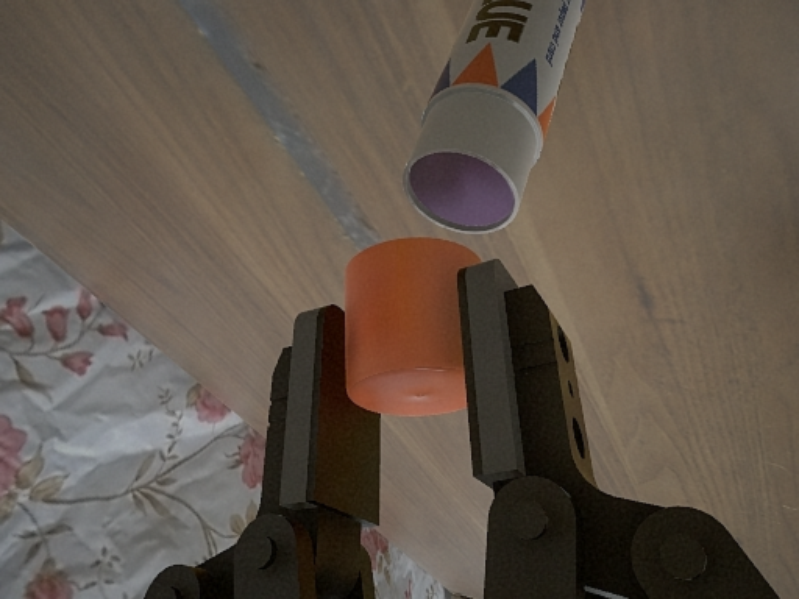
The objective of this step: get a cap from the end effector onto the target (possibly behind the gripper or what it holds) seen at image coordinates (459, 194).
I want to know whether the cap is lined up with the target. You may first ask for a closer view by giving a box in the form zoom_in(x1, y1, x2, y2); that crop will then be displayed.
zoom_in(250, 90, 650, 490)
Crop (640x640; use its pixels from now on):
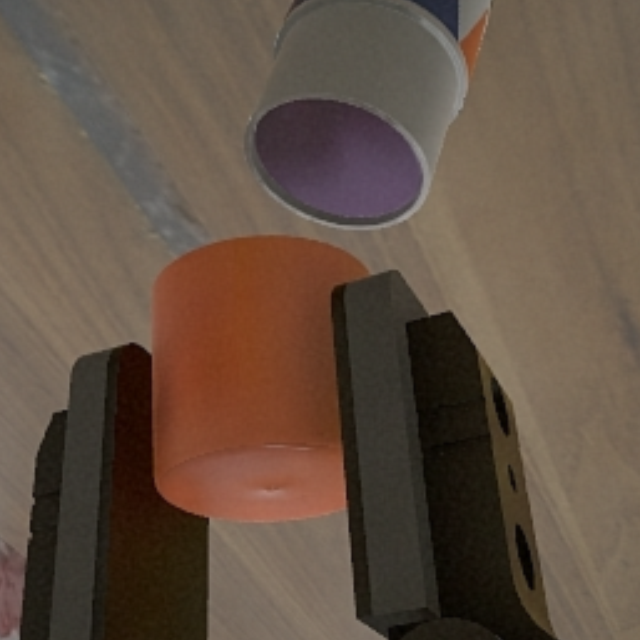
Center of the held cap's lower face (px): (262, 294)
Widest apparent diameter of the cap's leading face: 223 px
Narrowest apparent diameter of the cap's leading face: 110 px
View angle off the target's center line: 49°
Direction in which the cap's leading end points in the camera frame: [-0.03, -0.89, 0.46]
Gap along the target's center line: 19.8 mm
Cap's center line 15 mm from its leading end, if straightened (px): (222, 396)
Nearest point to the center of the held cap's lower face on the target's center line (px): (290, 286)

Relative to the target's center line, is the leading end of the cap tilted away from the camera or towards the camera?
Towards

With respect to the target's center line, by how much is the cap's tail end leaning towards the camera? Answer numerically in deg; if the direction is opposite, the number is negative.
-2

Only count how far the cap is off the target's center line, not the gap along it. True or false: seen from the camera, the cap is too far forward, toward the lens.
False

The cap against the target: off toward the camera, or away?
away
